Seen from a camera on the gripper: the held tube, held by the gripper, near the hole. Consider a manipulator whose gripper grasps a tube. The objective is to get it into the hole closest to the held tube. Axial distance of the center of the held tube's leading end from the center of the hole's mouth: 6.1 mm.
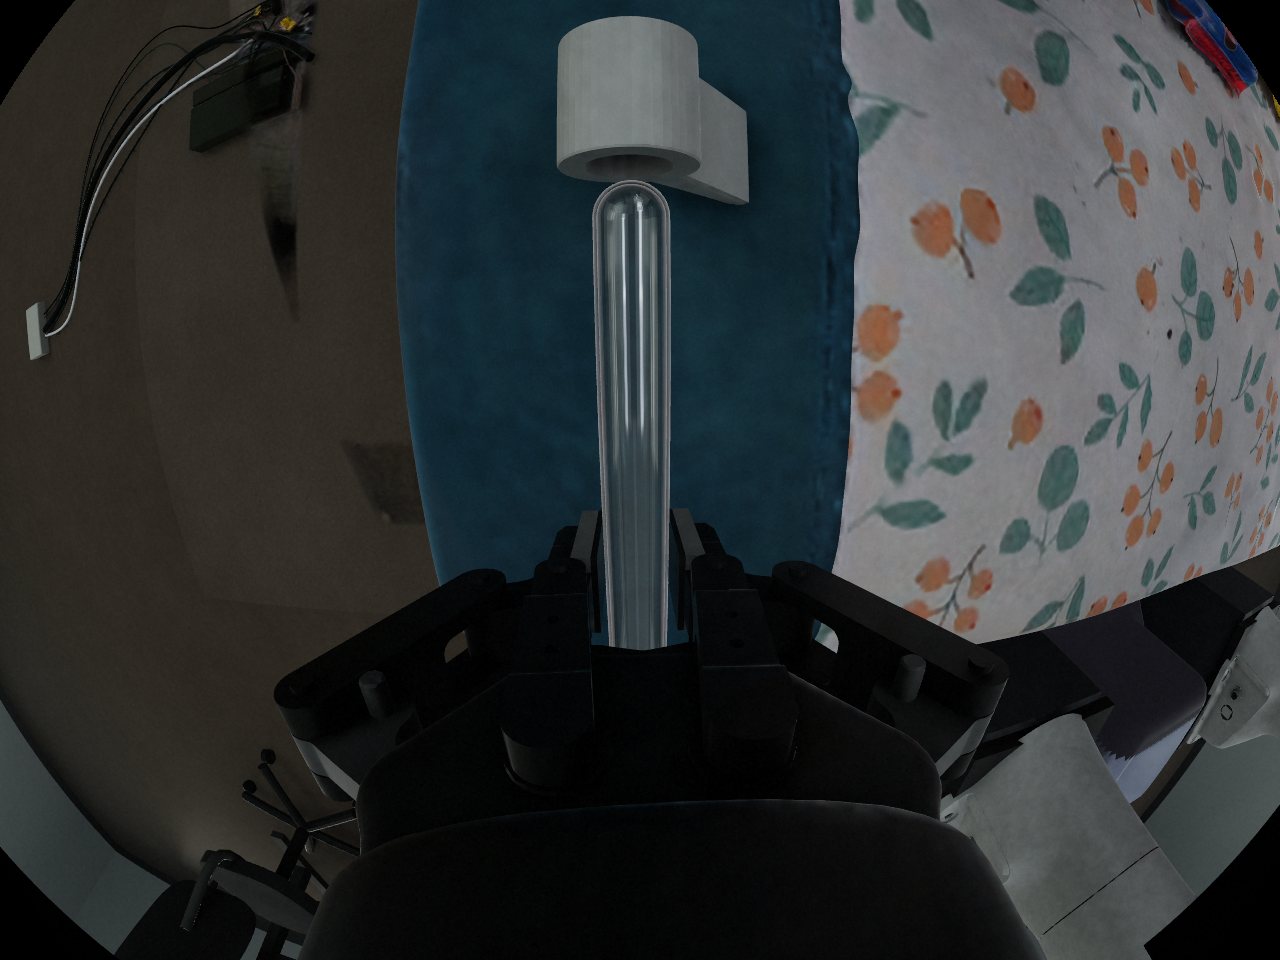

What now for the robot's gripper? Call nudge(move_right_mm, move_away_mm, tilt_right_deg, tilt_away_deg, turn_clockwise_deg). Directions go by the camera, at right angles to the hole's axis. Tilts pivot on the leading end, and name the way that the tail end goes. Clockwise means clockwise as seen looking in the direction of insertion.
nudge(-0.4, 8.0, 0, -3, 0)
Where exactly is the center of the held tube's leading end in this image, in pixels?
(630, 180)
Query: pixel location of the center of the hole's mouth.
(629, 166)
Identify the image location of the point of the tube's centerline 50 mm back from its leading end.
(633, 369)
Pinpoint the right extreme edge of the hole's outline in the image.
(674, 166)
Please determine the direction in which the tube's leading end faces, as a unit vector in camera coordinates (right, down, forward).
[-0.01, -0.92, -0.38]
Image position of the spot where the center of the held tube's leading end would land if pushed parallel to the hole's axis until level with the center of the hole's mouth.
(630, 158)
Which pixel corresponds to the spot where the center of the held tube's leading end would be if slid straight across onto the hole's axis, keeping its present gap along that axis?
(629, 187)
